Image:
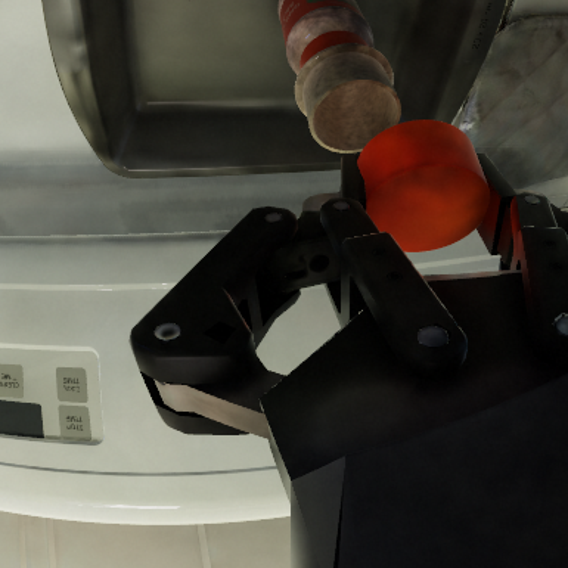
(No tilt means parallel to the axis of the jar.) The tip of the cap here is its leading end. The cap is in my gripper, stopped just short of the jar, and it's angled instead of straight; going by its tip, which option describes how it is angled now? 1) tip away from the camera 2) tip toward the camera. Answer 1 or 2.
1

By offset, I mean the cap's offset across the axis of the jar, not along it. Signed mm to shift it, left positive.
14.0 mm

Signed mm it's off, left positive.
-14.0 mm

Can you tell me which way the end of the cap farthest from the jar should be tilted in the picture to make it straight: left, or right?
Right

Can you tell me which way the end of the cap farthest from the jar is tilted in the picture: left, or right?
Left

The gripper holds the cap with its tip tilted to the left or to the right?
The tip is tilted to the right.
